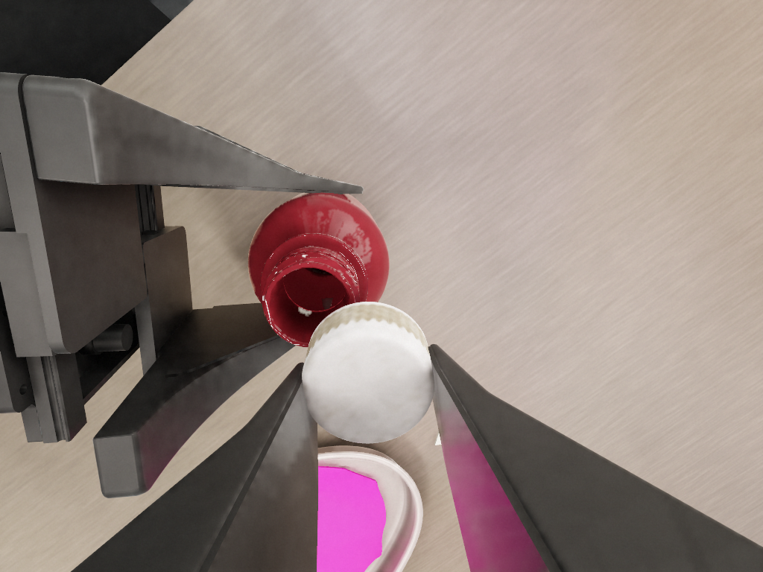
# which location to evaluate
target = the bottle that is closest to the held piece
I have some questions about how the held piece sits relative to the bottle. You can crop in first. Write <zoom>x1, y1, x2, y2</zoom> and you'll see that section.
<zoom>230, 200, 580, 550</zoom>
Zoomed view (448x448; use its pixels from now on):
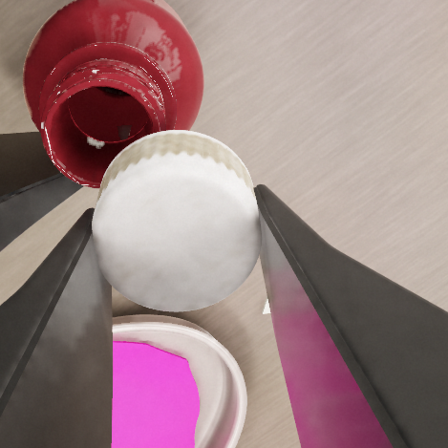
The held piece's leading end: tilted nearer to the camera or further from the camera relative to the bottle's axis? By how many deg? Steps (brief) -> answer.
If it were straight, the held piece would be seen about 26° from end-on
It's seen about 30° from end-on
Its rear end leans 30 - 26 = 4° further from the camera, so its leading end points nearer to the camera
Final answer: 4° nearer
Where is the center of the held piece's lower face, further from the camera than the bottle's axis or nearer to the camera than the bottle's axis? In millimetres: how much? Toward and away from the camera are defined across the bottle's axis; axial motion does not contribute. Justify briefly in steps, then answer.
Leading end at (177, 200), bottle at (102, 136)
Gap along the axis ≈ 11.5 mm
Pushed straight on, it lands at (173, 177)
Its miss has a component of 40.3 px further from the camera
Scale that way ≈ 4.41 px/mm
Offset = 40.3 / 4.41 = 9.1 mm
Final answer: 9.1 mm further
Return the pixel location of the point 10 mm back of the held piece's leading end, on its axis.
(177, 229)
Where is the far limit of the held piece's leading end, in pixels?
(173, 265)
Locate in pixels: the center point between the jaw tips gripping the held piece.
(186, 225)
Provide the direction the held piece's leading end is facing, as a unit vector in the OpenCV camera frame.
[-0.03, -0.34, 0.94]
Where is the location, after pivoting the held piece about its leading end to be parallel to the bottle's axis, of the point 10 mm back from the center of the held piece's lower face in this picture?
(180, 225)
